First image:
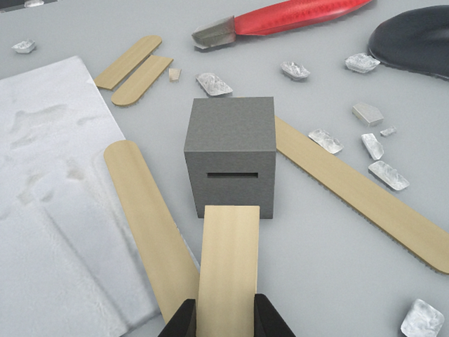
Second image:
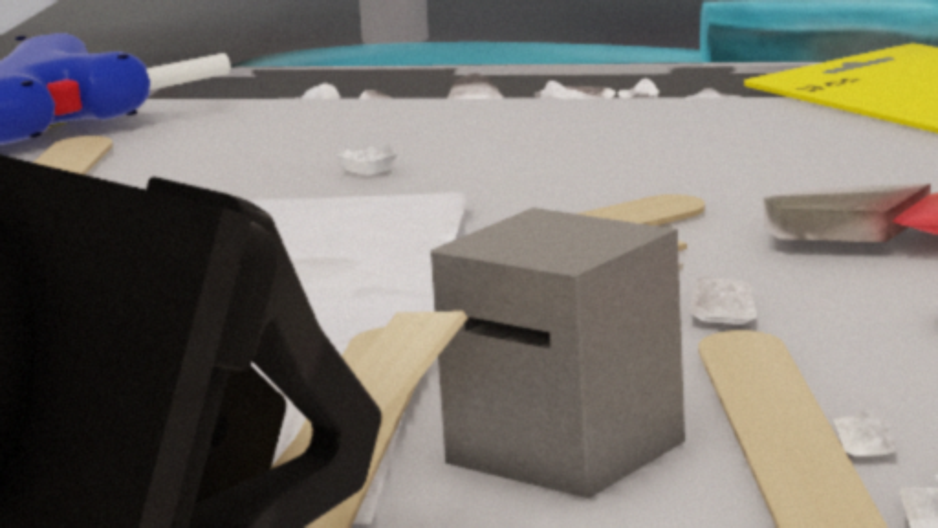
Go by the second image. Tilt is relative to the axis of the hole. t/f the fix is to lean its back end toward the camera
true
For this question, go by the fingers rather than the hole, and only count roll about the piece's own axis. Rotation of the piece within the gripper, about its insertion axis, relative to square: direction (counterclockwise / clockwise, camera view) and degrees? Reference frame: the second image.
counterclockwise, 20°
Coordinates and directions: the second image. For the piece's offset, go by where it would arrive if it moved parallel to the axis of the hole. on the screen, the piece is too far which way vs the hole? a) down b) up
b
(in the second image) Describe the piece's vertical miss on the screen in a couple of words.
Too far up
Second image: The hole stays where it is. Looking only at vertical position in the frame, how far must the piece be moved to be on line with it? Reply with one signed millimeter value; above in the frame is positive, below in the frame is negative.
-8.7 mm
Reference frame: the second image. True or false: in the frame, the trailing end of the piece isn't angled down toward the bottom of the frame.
False
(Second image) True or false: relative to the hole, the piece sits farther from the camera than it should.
False
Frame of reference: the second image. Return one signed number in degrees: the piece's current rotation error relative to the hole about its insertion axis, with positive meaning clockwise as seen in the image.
-14
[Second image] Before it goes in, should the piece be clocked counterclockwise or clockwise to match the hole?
clockwise
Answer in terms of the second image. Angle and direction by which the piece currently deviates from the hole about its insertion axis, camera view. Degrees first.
14° counterclockwise
